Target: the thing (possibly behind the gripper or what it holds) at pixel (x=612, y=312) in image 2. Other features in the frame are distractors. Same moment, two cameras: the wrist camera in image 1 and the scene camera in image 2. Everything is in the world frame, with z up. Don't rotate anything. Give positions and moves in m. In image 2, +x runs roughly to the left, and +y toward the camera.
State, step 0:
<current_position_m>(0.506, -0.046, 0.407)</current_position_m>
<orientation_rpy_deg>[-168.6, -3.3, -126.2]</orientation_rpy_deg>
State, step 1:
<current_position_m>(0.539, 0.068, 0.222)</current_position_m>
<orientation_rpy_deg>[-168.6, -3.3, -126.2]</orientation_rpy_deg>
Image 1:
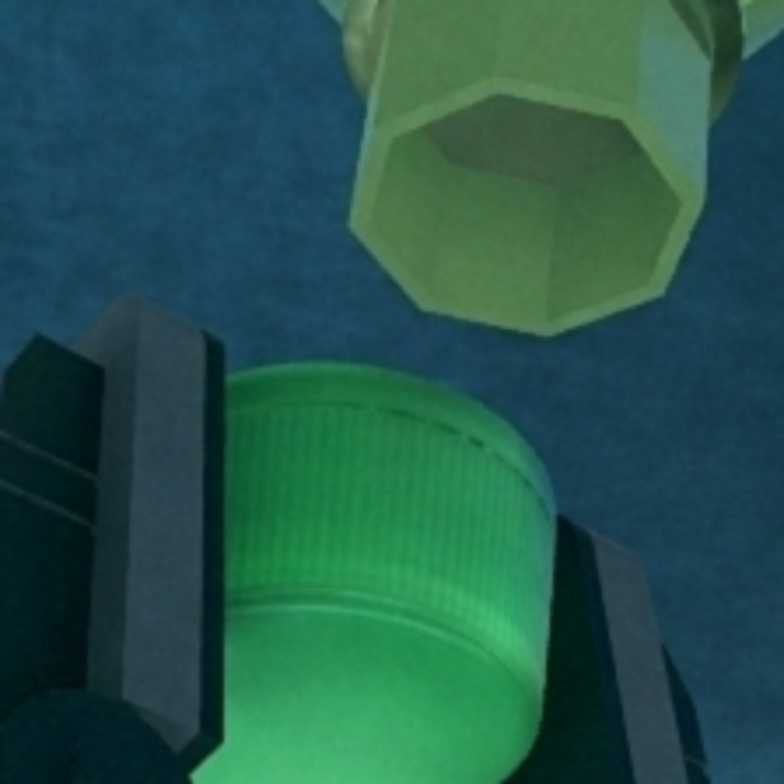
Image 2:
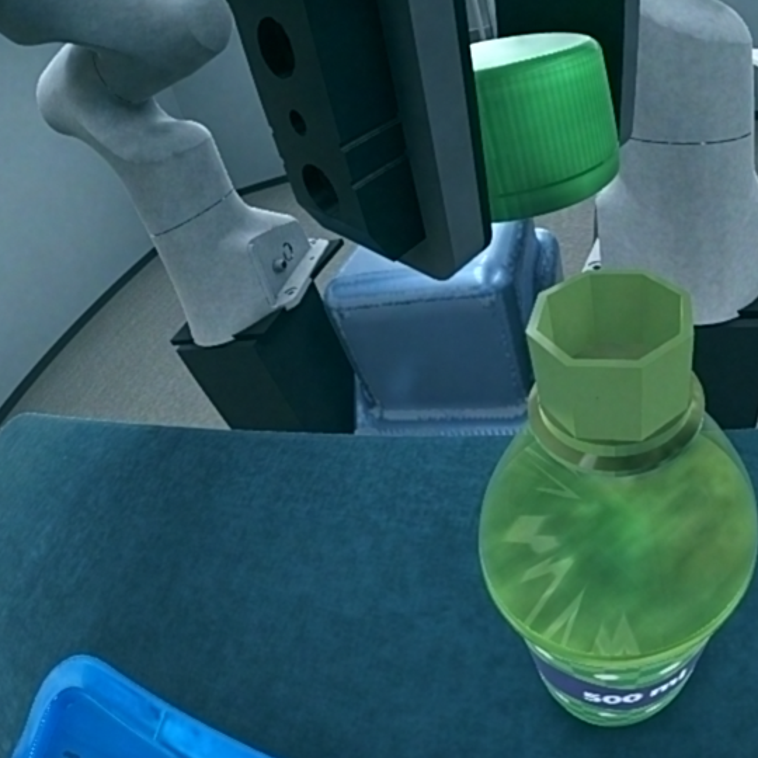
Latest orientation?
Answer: [-168.6, -3.3, -126.2]
